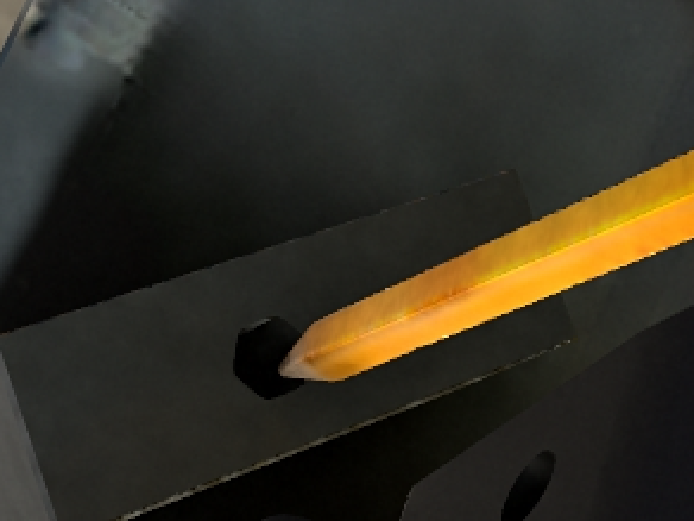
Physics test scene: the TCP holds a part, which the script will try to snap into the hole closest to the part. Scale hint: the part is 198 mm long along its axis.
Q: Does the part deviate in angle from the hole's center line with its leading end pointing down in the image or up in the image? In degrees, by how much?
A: up, 1°

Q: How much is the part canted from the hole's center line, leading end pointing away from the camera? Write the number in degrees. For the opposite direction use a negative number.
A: 1

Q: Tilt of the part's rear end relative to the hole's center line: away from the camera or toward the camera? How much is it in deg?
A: toward, 1°

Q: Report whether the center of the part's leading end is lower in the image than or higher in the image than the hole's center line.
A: lower

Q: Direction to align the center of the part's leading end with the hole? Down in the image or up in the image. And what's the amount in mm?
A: up, 1.9 mm
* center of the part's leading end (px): (280,371)
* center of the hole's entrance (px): (272,357)
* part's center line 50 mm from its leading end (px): (467,291)
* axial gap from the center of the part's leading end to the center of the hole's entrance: 1.8 mm
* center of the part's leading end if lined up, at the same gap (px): (277,354)
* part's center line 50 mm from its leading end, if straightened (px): (467,279)
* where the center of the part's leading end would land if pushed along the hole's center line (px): (274,374)
